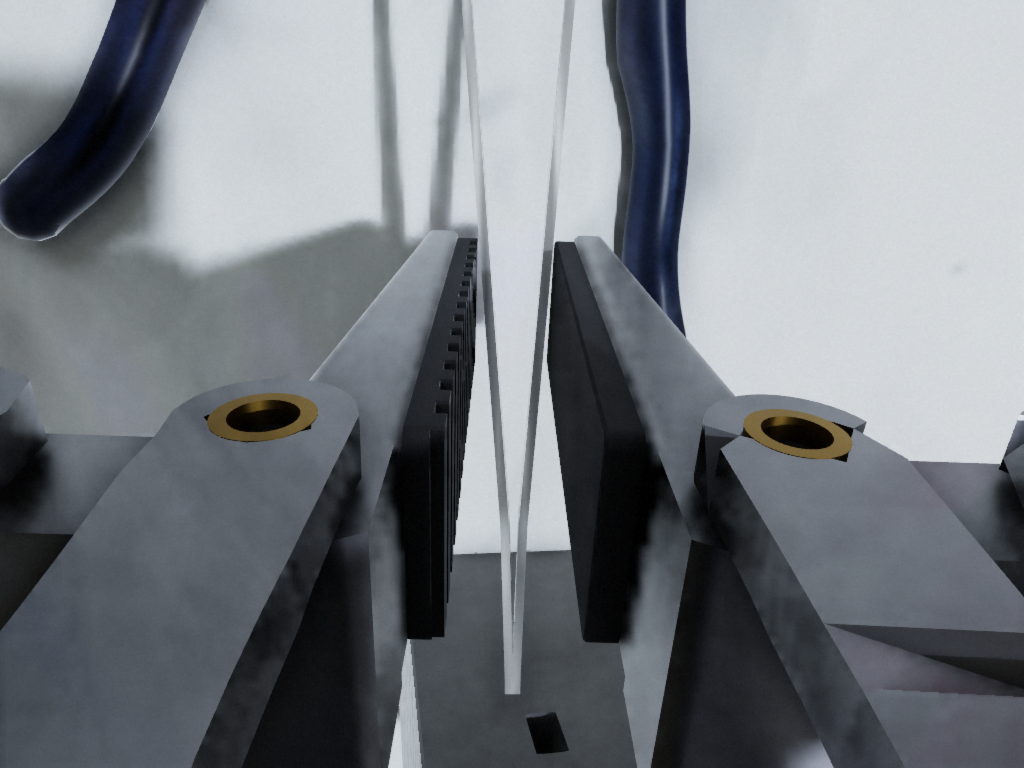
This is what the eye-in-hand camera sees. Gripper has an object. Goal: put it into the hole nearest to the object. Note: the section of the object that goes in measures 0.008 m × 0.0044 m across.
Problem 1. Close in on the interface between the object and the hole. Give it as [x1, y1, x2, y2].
[390, 498, 660, 768]
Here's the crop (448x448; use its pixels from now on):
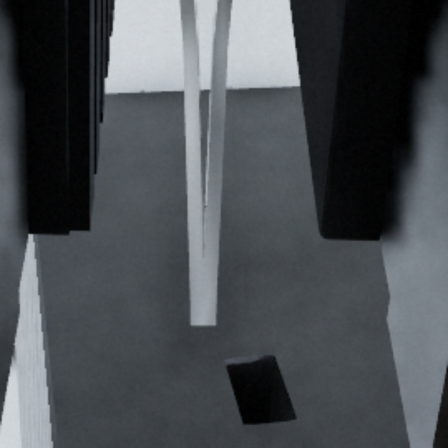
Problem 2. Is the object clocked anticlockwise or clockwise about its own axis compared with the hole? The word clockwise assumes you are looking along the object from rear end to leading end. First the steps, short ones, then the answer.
Across its leading end, its midline runs from (190, 307) to (215, 308)
Matched to the hole, that would run from (190, 309) to (215, 306)
So it's rolled about 12° clockwise
Answer: clockwise
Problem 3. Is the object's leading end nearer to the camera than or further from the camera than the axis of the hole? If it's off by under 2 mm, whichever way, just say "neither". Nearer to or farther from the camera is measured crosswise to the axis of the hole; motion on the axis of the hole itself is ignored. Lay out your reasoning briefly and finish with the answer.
Leading end at (203, 308), hole at (259, 388)
Gap along the axis ≈ 3.2 mm
Pushed straight in, it lands at (201, 334)
Its miss has a component of 47.0 px further from the camera
Scale that way ≈ 7.04 px/mm
Offset = 47.0 / 7.04 = 6.7 mm
Answer: further
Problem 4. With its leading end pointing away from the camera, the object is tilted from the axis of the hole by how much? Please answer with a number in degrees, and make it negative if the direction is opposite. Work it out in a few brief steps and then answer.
Leading end at (203, 308)
20 mm back along its center line: (204, 126)
If it were straight, that would be at (216, 135)
The difference has a component of 9.2 px further from the camera
At about 5.27 px/mm, that's 9.2 / 5.27 = 1.7 mm
Its rear end leans asin(1.7 / 20) = 5° that way, so its leading end points nearer to the camera
Answer: -5
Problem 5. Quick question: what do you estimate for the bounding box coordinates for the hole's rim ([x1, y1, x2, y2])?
[223, 354, 297, 425]
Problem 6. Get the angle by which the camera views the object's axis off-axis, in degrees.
57
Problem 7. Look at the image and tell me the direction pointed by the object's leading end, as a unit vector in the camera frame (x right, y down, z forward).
[-0.01, 0.99, 0.17]
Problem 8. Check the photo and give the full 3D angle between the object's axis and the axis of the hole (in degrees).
6
